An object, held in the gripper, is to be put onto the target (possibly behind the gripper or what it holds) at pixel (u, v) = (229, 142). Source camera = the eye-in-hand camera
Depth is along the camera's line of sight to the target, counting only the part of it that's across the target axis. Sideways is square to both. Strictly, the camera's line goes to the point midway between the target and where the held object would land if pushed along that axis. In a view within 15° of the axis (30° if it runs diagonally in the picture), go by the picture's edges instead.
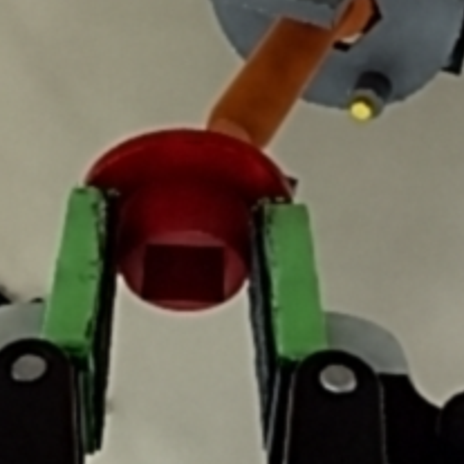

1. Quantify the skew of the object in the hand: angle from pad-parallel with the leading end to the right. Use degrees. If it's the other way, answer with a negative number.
0.4
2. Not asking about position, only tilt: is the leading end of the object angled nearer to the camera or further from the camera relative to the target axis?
Further
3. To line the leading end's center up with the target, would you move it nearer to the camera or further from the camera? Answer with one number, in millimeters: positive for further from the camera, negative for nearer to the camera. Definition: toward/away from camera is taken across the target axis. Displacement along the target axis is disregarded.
0.3
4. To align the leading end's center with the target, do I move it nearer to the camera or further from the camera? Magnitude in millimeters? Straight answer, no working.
0.3 mm further
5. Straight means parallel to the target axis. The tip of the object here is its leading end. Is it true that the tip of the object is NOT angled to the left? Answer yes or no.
no
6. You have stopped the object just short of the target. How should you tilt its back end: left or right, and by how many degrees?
Left, 22.9°
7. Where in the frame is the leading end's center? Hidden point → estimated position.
(185, 207)
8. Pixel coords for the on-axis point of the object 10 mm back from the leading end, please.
(184, 248)
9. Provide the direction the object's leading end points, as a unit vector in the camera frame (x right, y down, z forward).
[0.06, -0.65, 0.76]
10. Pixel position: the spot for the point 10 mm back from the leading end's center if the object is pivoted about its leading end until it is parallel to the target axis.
(161, 243)
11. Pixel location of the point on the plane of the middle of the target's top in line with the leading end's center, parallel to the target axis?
(230, 142)
